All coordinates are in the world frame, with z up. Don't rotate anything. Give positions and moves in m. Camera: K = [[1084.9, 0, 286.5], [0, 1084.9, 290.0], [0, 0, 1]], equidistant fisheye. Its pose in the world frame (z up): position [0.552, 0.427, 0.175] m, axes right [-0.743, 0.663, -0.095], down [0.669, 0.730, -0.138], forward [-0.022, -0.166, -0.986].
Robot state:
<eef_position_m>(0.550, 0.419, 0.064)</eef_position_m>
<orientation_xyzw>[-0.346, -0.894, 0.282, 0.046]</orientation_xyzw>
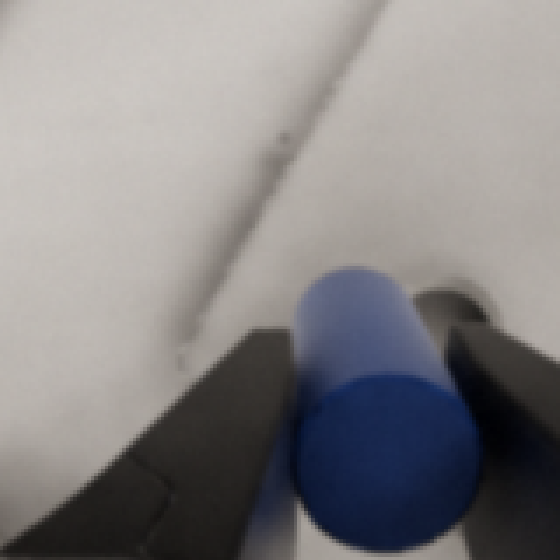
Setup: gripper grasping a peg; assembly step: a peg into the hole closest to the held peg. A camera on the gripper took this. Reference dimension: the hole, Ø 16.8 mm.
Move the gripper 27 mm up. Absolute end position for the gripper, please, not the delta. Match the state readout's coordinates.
(0.550, 0.419, 0.091)
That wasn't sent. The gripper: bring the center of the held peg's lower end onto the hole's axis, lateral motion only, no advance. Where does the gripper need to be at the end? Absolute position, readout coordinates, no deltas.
(0.540, 0.427, 0.064)
